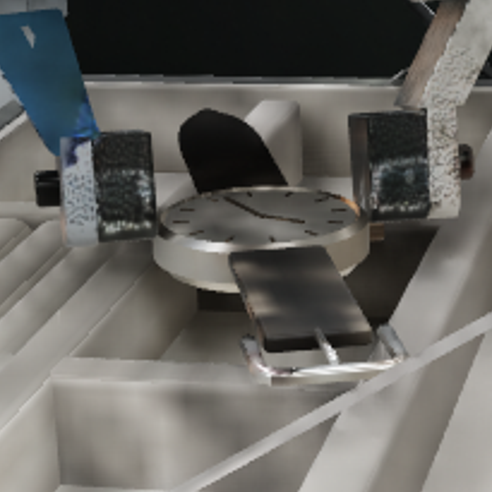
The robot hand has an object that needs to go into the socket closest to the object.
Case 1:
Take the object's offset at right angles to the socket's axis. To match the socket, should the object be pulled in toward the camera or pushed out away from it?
Pulled in

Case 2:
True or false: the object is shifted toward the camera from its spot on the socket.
False

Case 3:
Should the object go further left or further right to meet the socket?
right

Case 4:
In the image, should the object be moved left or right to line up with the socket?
Right

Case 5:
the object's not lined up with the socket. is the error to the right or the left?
to the left
